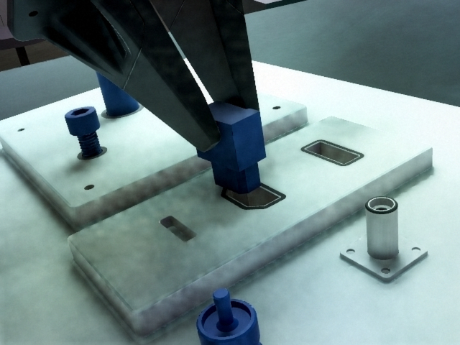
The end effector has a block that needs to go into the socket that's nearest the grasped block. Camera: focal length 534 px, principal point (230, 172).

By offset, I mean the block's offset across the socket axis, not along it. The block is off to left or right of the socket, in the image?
Left
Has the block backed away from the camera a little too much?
Yes
